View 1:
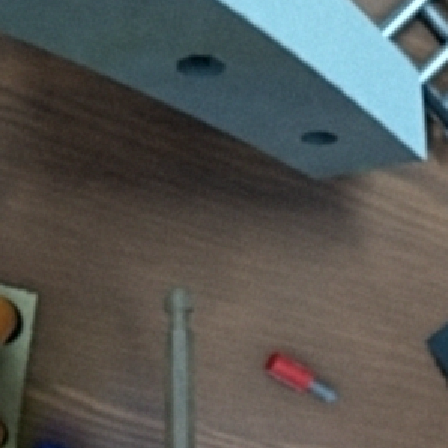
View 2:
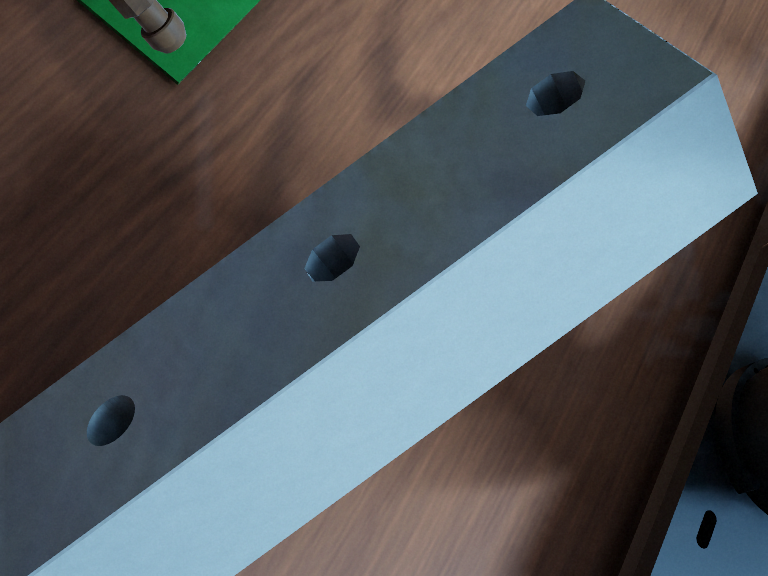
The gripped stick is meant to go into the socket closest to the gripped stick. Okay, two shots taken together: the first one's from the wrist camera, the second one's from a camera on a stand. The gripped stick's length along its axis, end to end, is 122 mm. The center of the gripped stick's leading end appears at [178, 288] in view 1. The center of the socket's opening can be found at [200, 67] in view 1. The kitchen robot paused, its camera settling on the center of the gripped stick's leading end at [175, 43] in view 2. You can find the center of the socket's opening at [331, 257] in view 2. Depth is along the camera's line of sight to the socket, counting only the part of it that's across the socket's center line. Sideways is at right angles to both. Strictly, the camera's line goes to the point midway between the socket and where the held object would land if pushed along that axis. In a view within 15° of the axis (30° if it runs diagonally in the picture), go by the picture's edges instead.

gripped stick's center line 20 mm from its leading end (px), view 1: [179, 364]
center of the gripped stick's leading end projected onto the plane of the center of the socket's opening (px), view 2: [334, 247]
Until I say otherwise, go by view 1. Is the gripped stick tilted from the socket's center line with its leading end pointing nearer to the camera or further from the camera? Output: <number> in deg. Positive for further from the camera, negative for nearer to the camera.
-1
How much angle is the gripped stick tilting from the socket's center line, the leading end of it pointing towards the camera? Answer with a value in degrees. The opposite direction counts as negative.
+1
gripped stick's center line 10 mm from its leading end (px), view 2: [143, 7]
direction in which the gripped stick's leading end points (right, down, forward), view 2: [0.48, 0.55, 0.69]
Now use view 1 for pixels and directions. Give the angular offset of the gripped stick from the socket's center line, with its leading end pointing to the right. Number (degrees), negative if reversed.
-3
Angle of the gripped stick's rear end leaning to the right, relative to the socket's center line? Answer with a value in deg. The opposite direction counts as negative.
+3
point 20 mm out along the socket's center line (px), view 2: [289, 203]
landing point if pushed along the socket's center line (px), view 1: [190, 67]
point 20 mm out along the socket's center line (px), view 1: [197, 128]
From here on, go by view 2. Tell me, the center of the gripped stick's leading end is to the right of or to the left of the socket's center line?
right
